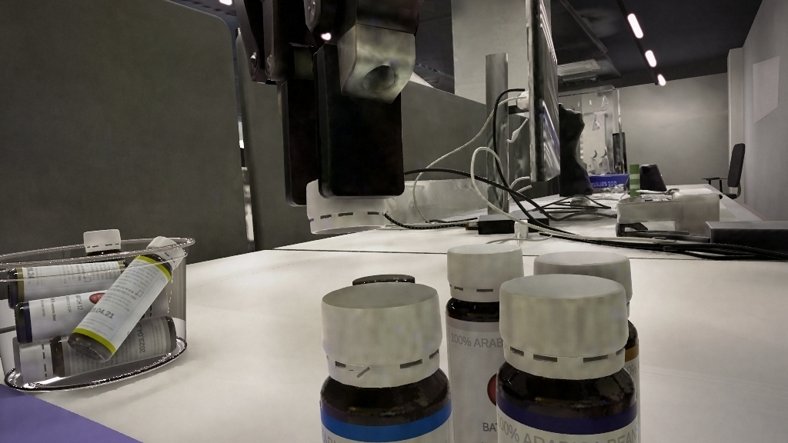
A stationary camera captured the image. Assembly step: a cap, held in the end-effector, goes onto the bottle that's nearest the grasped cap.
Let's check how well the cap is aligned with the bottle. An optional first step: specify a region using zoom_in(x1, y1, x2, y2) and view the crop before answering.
zoom_in(230, 110, 480, 360)
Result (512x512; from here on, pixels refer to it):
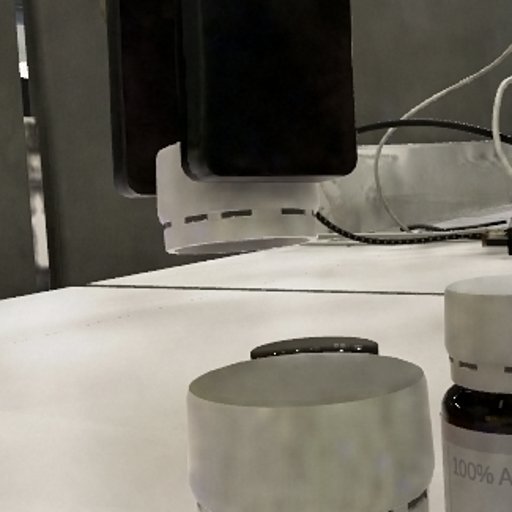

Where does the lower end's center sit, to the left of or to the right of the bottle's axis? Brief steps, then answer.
Lower end at [242, 246], bottle at [314, 348]
Gap along the axis ≈ 15.6 mm
Pushed straight on, it lands at [249, 359]
Its miss has a component of 65.4 px to the left
Scale that way ≈ 7.18 px/mm
Offset = 65.4 / 7.18 = 9.1 mm
Answer: Left

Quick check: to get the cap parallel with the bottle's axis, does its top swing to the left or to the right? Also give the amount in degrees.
1 degree right

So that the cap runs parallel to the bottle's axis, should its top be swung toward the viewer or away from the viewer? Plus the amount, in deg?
9 degrees toward

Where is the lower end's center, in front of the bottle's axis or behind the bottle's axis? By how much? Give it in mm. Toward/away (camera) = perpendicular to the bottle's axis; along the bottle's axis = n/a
4.9 mm in front

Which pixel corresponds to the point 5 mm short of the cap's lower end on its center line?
[239, 209]

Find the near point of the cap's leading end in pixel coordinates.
[239, 239]

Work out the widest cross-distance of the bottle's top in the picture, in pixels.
128

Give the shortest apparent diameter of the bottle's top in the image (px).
24

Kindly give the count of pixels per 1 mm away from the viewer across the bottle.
1.3

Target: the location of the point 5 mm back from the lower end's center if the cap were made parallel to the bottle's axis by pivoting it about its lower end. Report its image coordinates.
[240, 209]
